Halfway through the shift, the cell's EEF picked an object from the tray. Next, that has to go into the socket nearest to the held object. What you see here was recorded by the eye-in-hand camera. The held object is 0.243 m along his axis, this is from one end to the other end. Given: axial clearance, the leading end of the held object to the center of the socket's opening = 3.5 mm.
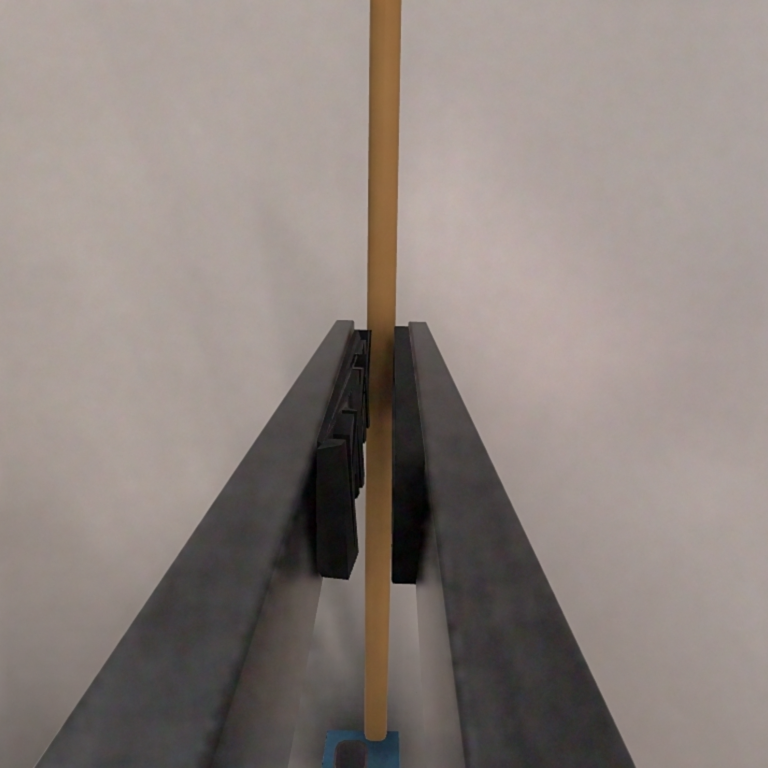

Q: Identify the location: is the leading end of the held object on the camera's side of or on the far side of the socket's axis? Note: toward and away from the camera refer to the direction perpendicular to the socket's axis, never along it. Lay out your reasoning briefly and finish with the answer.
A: Leading end at (375, 730), socket at (350, 757)
Gap along the axis ≈ 3.5 mm
Pushed straight in, it lands at (375, 739)
Its miss has a component of 16.7 px away from the camera
Scale that way ≈ 3.4 px/mm
Offset = 16.7 / 3.4 = 4.9 mm
Final answer: far side

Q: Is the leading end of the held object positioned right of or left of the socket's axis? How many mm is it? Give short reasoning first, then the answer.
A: Leading end at (375, 730), socket at (350, 757)
Gap along the axis ≈ 3.5 mm
Pushed straight in, it lands at (375, 739)
Its miss has a component of 24.9 px right
Scale that way ≈ 3.2 px/mm
Offset = 24.9 / 3.2 = 7.8 mm
Final answer: right, 7.8 mm

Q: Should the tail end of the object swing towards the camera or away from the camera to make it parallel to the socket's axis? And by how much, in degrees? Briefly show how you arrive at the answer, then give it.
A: If it were straight, the object would be seen about 40° from end-on
It's seen about 31° from end-on
Its tail end leans 40 - 31 = 9° towards the camera, so its leading end points away from the camera
Final answer: away, 9°
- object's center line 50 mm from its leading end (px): (377, 606)
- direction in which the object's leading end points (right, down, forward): [-0.02, 0.96, 0.29]
